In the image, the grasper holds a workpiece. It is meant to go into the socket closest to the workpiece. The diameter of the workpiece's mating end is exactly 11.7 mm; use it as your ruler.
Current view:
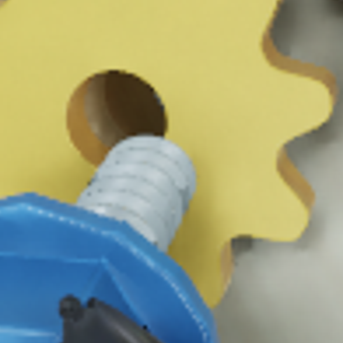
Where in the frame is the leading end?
(157, 173)
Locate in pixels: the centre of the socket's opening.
(115, 121)
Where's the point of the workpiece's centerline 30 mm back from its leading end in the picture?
(92, 289)
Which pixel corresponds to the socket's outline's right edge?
(167, 125)
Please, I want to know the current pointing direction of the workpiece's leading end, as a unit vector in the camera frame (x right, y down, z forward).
[0.26, -0.34, 0.90]
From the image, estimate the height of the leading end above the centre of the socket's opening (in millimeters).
3.1 mm
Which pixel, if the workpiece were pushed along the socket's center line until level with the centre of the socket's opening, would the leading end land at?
(162, 167)
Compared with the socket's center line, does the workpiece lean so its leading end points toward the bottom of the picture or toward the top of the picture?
Up
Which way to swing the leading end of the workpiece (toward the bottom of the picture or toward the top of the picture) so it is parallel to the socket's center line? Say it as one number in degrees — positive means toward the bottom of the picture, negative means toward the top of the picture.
+8
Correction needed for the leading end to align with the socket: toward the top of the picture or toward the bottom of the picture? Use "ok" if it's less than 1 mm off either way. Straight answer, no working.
Up
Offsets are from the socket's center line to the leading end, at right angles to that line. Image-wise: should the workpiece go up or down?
Up
